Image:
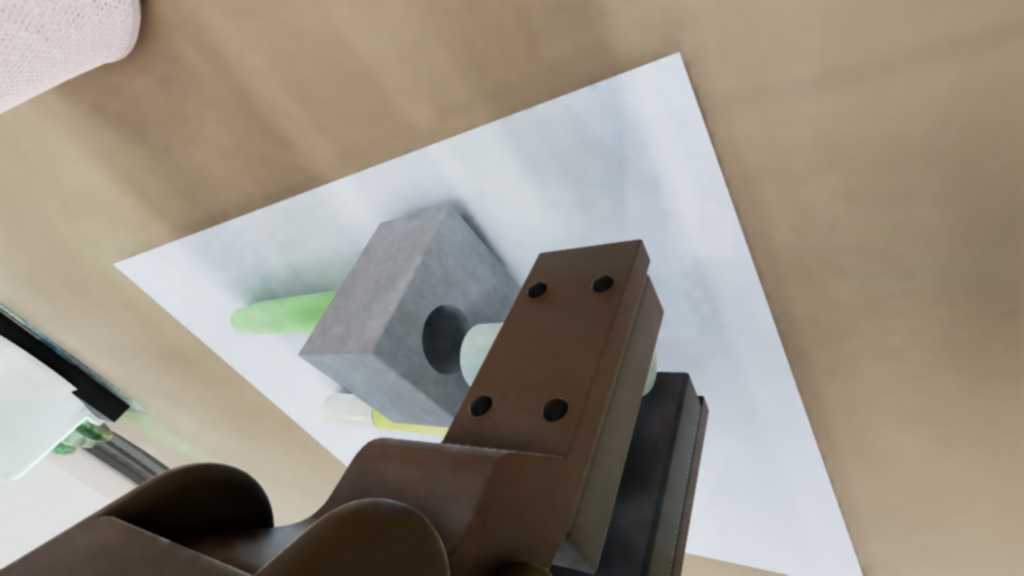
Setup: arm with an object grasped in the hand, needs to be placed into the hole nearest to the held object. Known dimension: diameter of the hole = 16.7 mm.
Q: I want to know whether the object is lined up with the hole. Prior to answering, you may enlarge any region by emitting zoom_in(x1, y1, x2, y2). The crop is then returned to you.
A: zoom_in(390, 290, 570, 470)
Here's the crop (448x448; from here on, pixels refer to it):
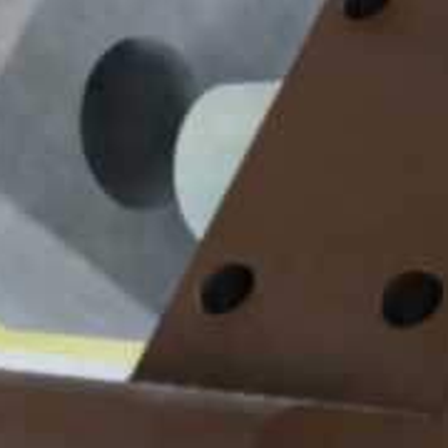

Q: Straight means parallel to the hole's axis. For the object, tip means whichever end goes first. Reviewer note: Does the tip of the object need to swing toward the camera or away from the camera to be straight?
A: The tip needs to swing 3° away from the camera.

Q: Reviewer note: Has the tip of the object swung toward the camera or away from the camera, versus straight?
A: The tip has swung 3° toward the camera.

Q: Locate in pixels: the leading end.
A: (226, 168)

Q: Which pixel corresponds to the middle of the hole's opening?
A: (145, 122)

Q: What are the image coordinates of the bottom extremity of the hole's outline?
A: (147, 211)

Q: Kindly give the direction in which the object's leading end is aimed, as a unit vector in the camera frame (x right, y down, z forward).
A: [-0.82, 0.08, 0.57]

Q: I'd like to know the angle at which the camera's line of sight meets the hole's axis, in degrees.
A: 45°

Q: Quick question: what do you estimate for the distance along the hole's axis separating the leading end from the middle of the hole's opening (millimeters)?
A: 10 mm

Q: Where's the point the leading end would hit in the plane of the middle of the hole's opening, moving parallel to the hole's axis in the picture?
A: (146, 169)
